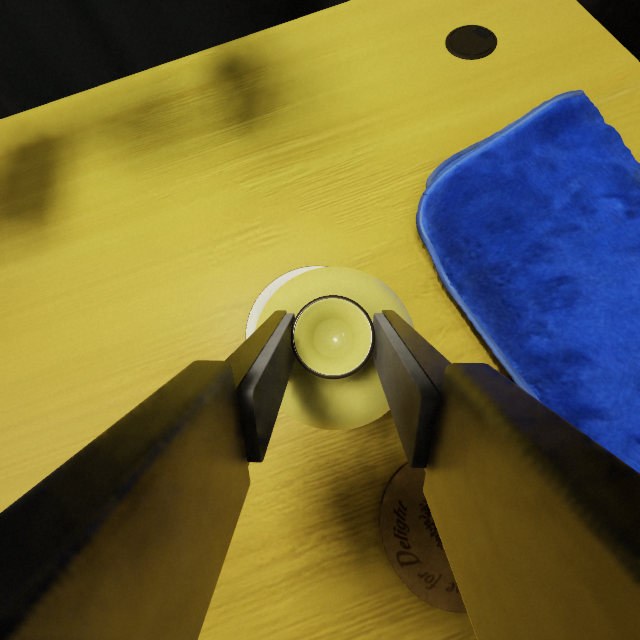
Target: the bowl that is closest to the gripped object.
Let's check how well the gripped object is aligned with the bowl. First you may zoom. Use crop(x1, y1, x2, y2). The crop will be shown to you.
crop(200, 210, 510, 520)
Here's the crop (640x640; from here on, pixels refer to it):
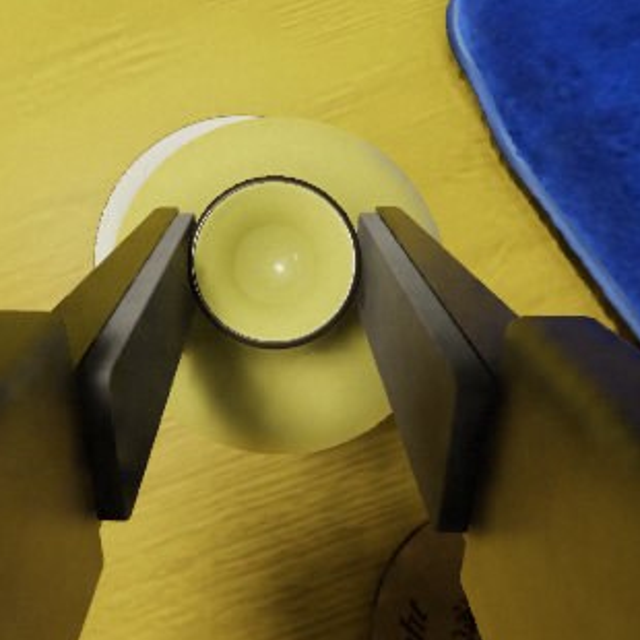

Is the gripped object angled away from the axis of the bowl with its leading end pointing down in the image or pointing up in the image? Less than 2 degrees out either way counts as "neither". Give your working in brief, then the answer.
Leading end at (274, 275)
30 mm back along its center line: (273, 260)
If it were straight, that would be at (271, 251)
The difference has a component of 9.5 px down in the image
At about 5.98 px/mm, that's 9.5 / 5.98 = 1.6 mm
Its rear end leans asin(1.6 / 30) = 3° that way, so its leading end points up in the image
Final answer: Up

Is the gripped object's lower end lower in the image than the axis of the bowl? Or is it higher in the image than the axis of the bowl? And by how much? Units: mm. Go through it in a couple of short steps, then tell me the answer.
Leading end at (274, 275), bowl at (236, 248)
Gap along the axis ≈ 36.7 mm
Pushed straight in, it lands at (277, 291)
Its miss has a component of 43.4 px down in the image
Scale that way ≈ 3.24 px/mm
Offset = 43.4 / 3.24 = 13.4 mm
Final answer: Lower, 13.4 mm

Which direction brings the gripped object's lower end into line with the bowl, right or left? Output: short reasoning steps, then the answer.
Leading end at (274, 275), bowl at (236, 248)
Gap along the axis ≈ 36.7 mm
Pushed straight in, it lands at (277, 291)
Its miss has a component of 40.3 px right
Scale that way ≈ 3.25 px/mm
Offset = 40.3 / 3.25 = 12.4 mm
Final answer: Left

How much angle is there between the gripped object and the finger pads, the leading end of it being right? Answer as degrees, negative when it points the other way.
+1
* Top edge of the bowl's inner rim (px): (237, 120)
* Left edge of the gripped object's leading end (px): (111, 276)
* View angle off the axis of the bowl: 12 degrees
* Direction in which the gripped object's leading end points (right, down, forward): [0.06, 0.18, 0.98]
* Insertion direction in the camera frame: [0.08, 0.23, 0.97]
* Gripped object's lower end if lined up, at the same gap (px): (221, 219)
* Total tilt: 3 degrees
